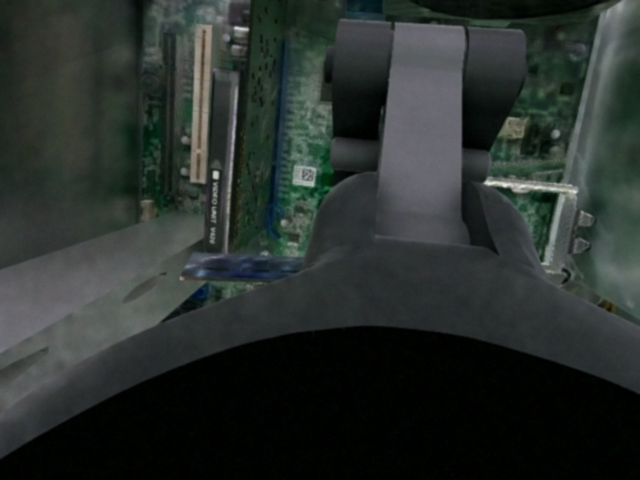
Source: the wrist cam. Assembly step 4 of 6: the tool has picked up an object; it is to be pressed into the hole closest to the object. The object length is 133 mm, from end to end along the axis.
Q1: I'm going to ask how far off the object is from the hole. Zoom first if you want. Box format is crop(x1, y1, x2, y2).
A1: crop(80, 190, 320, 430)
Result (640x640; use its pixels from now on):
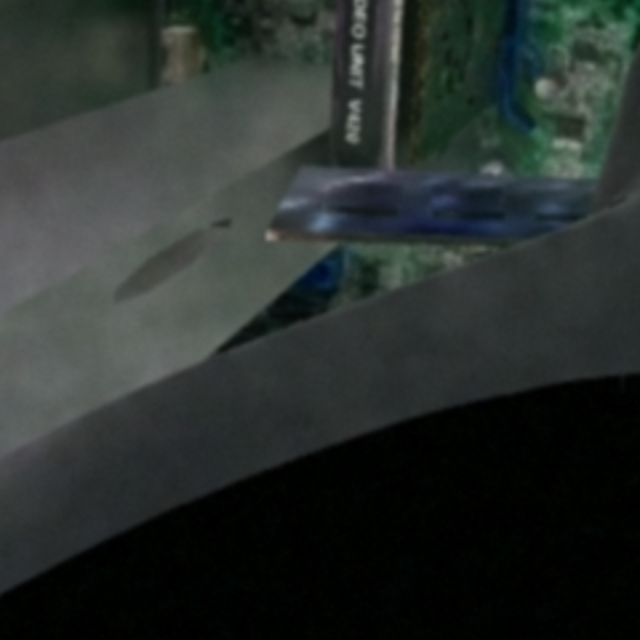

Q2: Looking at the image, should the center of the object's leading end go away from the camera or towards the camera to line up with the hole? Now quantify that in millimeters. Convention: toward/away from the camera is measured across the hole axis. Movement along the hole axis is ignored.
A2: 0 mm

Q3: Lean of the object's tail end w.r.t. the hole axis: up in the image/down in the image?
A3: up

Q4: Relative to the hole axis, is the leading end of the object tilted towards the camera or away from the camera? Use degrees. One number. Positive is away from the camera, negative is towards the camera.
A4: -13

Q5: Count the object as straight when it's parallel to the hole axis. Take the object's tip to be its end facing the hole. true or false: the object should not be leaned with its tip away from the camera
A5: false

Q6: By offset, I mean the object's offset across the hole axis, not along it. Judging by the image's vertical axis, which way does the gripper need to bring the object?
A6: Down

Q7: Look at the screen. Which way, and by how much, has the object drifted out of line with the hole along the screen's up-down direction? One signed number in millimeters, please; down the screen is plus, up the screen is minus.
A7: -9 mm
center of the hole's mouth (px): [178, 256]
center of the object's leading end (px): [285, 199]
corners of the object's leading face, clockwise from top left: [300, 165], [300, 174], [267, 240], [267, 230]
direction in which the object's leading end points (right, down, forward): [-0.98, -0.05, -0.17]
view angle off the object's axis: 83 deg
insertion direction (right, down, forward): [-0.99, -0.12, 0.07]
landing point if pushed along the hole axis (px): [191, 187]
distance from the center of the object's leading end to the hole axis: 9 mm
